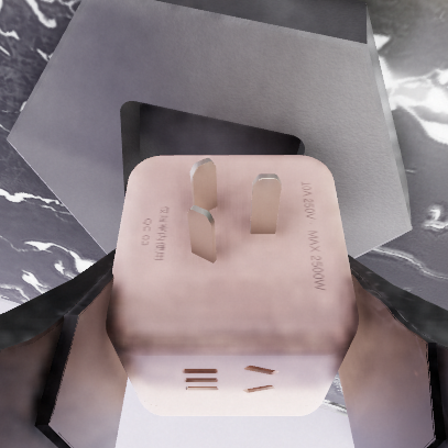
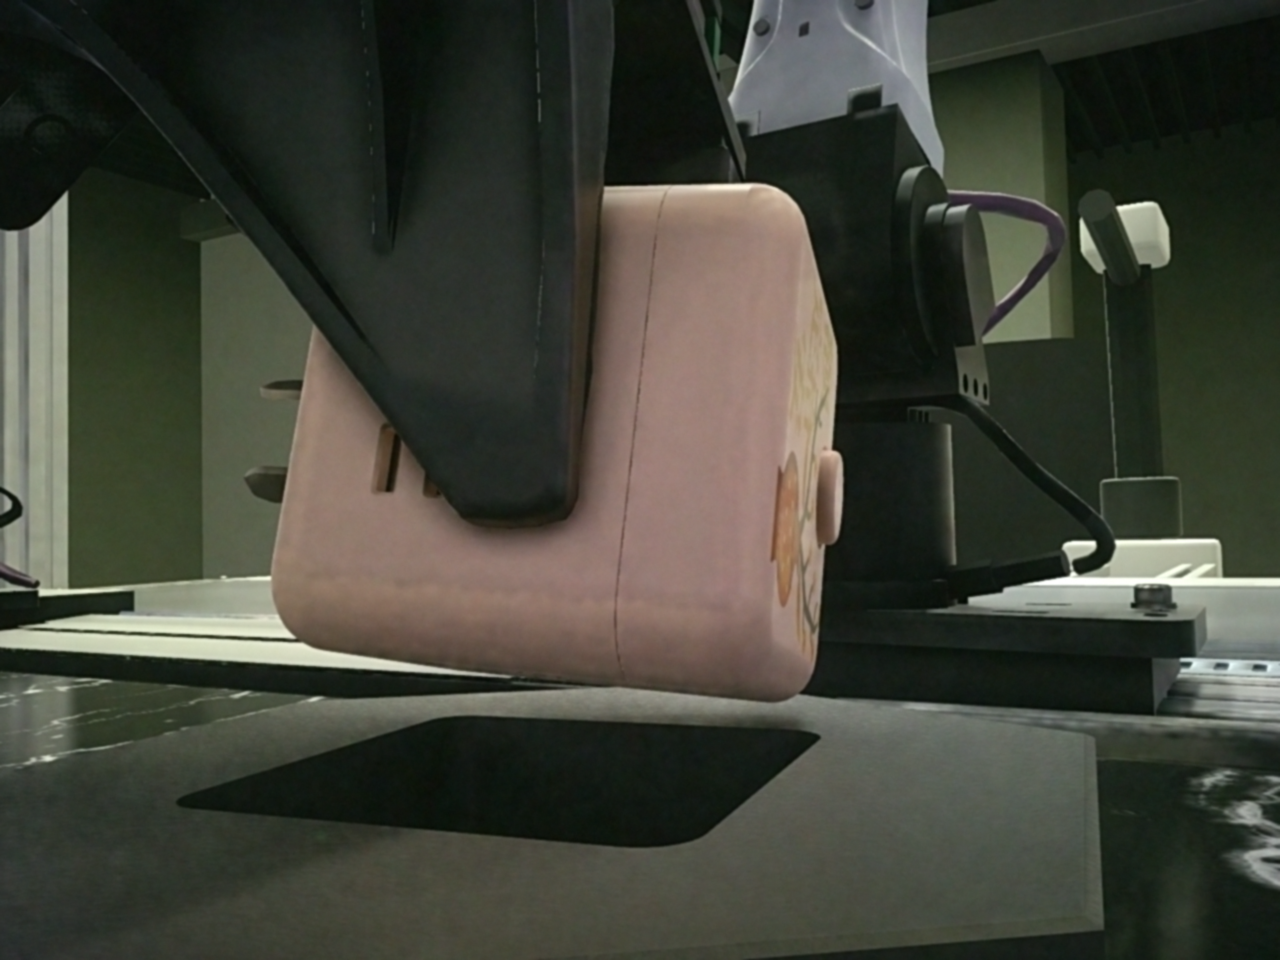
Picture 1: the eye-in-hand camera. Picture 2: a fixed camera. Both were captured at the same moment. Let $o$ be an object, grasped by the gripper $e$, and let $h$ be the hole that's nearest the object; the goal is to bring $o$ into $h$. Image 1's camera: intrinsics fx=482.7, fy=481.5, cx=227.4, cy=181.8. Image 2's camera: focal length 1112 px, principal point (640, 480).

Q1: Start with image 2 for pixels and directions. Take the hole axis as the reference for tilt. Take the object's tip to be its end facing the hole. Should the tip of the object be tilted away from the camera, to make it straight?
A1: Yes

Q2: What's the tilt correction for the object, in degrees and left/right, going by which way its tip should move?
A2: 8.2° right

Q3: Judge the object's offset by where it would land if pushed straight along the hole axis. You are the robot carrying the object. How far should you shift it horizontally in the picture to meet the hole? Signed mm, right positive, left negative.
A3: -4.3 mm

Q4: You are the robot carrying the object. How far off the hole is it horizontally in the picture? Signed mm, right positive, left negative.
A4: +4.3 mm

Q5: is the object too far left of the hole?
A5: no

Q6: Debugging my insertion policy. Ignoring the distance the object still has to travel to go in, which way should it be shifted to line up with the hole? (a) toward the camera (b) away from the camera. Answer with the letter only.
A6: a
